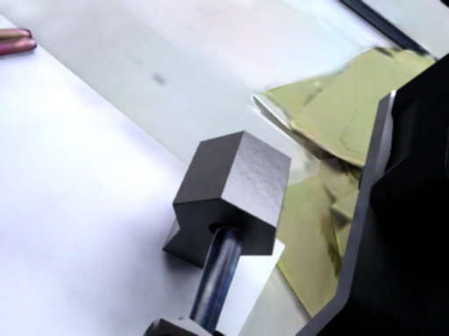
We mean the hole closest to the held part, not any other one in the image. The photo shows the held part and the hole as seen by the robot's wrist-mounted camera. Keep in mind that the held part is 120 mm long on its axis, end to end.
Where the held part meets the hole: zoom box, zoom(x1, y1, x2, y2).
zoom(150, 156, 330, 336)
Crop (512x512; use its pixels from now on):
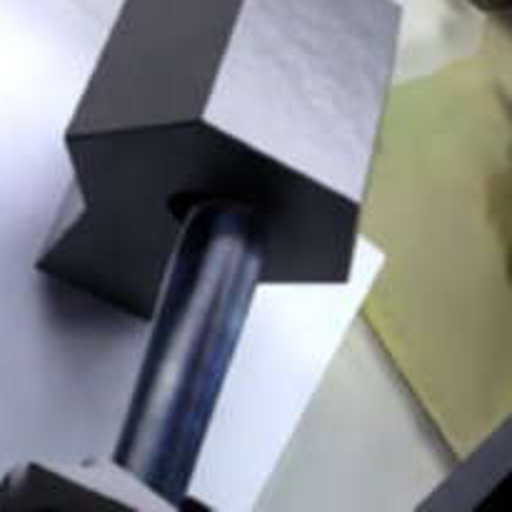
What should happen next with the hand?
Move the held part 4.0 mm left and 4.2 mm away from the camera. Then push it straight in.
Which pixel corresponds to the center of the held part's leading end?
(232, 217)
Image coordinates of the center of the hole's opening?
(209, 214)
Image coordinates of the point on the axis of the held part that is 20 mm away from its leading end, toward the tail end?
(198, 318)
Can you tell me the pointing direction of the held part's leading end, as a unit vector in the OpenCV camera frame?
[0.29, -0.75, 0.60]
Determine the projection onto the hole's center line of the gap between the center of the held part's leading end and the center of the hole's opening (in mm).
1.3
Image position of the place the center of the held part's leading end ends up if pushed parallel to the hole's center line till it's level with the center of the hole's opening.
(233, 211)
